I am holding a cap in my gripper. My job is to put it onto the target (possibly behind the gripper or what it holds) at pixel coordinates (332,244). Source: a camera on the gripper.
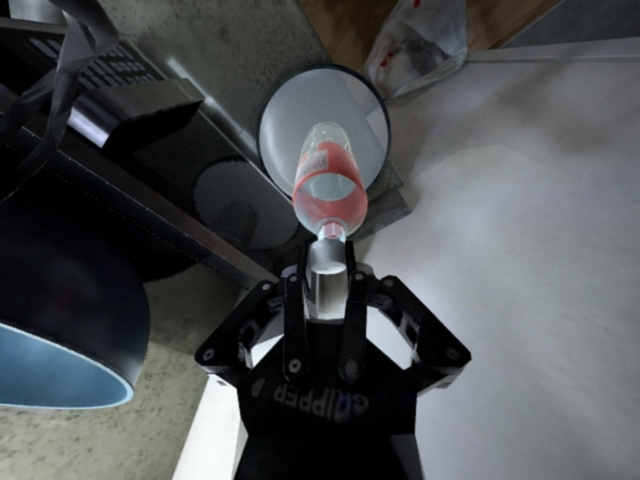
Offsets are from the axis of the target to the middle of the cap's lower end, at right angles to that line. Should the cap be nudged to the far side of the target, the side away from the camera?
Yes
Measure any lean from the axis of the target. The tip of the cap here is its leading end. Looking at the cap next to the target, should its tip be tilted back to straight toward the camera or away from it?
Its tip should be tilted back away from the camera.
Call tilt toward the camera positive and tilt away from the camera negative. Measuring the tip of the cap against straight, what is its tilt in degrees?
+21°
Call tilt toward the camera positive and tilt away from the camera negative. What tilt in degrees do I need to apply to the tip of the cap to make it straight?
-21°
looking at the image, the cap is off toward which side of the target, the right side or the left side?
the left side
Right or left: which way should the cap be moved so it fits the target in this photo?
right
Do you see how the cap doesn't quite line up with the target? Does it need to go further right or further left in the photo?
It needs to go further right.
